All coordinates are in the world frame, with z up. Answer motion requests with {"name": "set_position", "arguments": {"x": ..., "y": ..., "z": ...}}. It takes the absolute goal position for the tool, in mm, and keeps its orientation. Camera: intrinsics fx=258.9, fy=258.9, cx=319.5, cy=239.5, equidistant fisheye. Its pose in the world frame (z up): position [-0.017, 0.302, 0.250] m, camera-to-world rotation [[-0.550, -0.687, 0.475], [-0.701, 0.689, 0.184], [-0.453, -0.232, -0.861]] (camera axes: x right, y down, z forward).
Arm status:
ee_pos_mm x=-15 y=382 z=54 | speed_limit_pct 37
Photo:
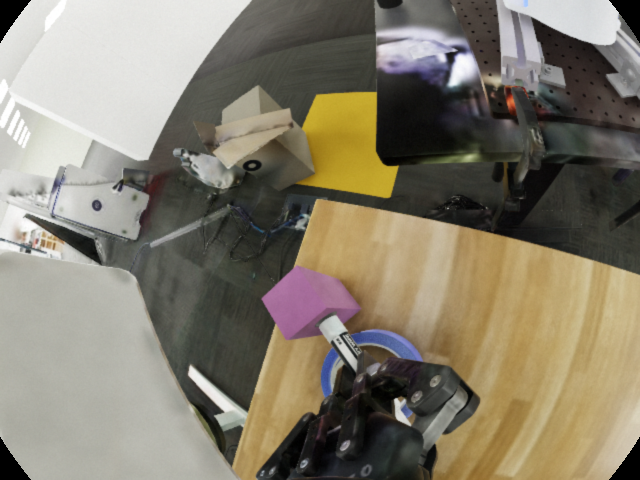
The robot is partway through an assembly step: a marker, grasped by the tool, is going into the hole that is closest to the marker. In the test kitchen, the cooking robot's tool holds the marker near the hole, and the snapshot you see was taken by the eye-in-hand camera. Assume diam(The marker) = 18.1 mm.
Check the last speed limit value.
37%
